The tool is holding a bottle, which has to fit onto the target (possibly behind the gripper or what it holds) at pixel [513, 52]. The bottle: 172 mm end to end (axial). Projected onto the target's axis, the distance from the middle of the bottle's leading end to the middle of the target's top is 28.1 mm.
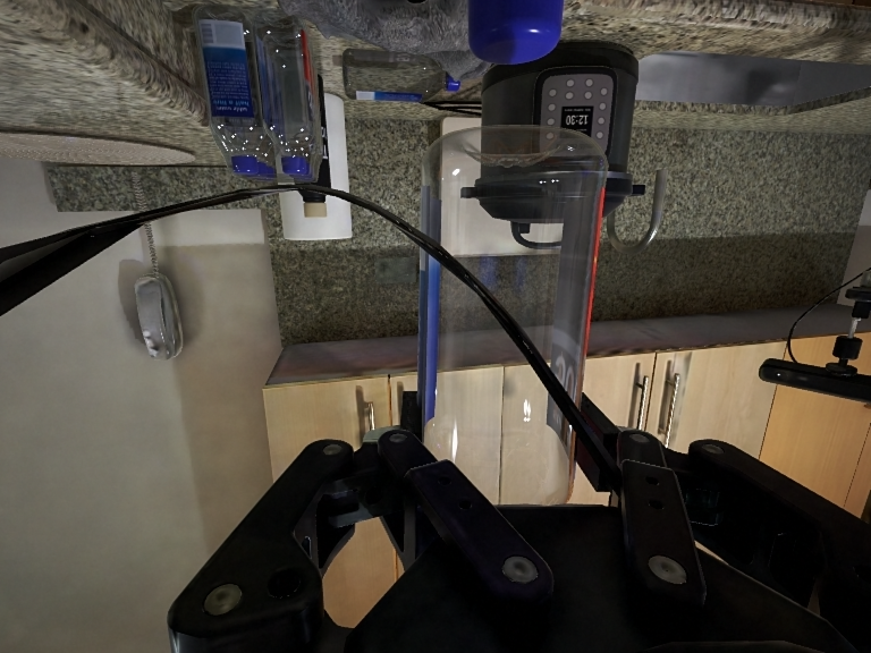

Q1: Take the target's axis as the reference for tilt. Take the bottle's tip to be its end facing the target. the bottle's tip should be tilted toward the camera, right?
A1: yes
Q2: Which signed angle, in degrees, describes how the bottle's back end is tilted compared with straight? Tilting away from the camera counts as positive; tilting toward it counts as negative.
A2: -4.4°
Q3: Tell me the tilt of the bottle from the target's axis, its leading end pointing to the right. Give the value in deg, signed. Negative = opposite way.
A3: 1.5
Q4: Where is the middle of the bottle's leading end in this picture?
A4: (510,142)
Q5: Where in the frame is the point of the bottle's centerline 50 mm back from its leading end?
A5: (501,282)
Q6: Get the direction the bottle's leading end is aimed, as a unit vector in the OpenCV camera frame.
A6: [0.03, -0.98, -0.21]
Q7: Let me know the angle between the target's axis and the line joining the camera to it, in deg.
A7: 71.9 deg
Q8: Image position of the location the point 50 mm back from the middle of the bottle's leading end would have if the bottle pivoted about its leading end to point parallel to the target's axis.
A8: (504,280)
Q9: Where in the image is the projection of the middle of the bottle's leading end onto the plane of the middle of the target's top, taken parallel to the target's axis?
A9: (513,52)
